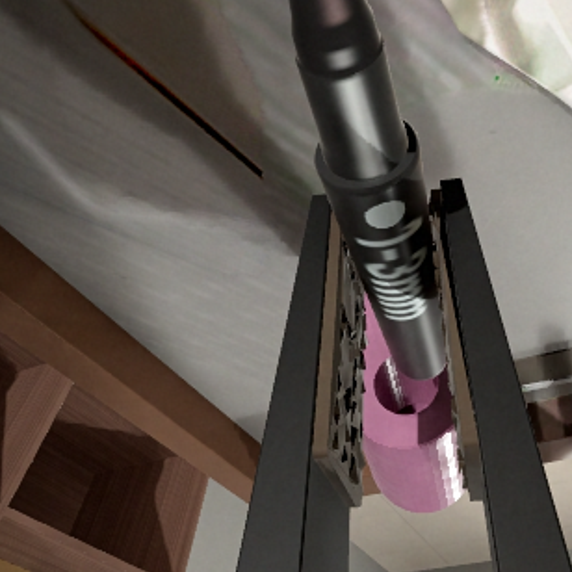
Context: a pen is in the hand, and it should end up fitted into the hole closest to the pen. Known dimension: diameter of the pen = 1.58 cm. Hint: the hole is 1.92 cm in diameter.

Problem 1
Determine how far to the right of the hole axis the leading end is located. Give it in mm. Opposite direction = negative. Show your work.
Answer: Leading end at (420, 353), hole at (405, 381)
Gap along the axis ≈ 12.6 mm
Pushed straight in, it lands at (425, 378)
Its miss has a component of 20.0 px to the right
Scale that way ≈ 3.41 px/mm
Offset = 20.0 / 3.41 = 5.9 mm
Answer: +5.9
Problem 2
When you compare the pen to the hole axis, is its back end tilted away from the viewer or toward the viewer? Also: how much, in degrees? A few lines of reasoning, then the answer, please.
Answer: Leading end at (420, 353)
50 mm back along its center line: (398, 269)
If it were straight, that would be at (395, 221)
The difference has a component of 41.6 px toward the viewer
At about 3.38 px/mm, that's 41.6 / 3.38 = 12.3 mm
Its back end leans asin(12.3 / 50) = 14° that way, so its leading end points away from the viewer
Answer: toward, 14°
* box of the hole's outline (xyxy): [373, 352, 438, 414]
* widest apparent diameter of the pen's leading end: 56 px
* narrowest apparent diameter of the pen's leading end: 55 px
